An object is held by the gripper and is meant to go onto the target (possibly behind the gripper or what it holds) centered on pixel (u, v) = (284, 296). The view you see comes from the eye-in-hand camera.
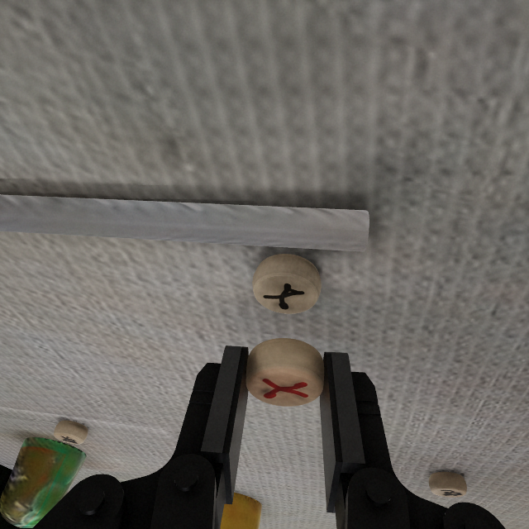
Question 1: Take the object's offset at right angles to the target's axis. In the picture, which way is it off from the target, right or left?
right
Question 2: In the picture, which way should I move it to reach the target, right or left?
left
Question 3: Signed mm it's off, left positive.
-2.8 mm
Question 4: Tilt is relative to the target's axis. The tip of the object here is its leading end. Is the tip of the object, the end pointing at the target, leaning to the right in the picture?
No
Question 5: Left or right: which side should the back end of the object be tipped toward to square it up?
Left
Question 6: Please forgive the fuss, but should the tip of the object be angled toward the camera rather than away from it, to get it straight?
Yes
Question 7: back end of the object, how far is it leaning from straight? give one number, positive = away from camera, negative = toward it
-5°
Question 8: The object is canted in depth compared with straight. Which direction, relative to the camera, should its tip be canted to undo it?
Toward the camera
